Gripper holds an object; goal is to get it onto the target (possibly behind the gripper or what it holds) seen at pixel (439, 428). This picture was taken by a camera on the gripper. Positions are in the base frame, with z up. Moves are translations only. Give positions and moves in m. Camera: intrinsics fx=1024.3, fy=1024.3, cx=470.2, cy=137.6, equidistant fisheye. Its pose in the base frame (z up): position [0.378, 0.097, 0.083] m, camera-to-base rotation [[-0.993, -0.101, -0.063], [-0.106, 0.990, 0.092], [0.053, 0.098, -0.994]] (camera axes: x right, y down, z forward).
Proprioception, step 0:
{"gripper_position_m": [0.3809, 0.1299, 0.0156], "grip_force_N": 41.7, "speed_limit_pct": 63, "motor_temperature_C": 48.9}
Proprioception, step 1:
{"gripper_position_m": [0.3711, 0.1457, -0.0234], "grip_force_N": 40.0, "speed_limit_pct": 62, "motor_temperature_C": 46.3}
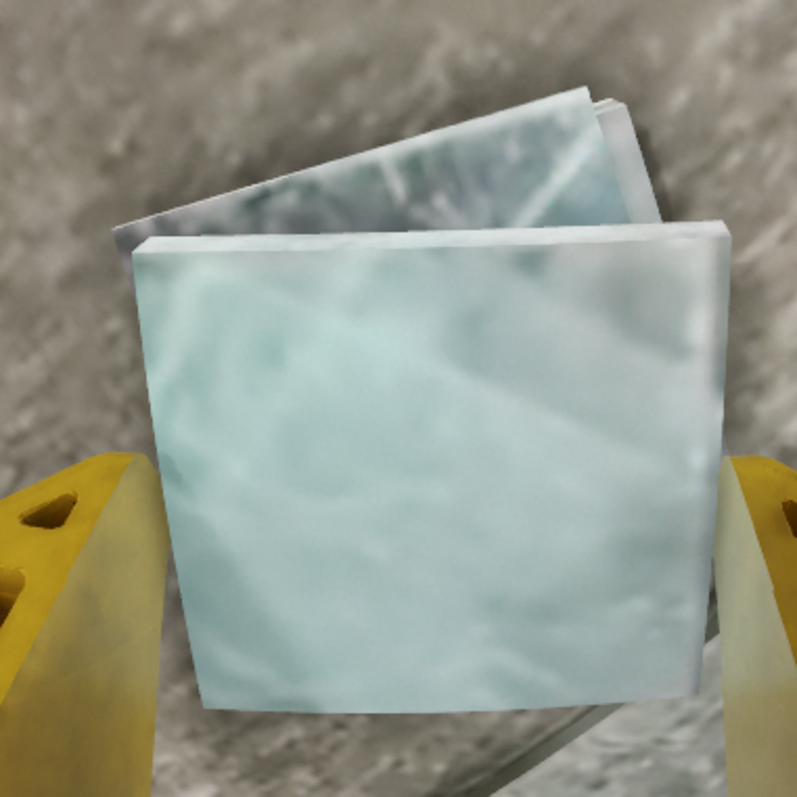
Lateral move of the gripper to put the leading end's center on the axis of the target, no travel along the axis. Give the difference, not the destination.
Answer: [-0.0003, -0.0037, 0.0000]
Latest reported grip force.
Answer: 40.0 N
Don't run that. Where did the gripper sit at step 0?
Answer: [0.3809, 0.1299, 0.0156]
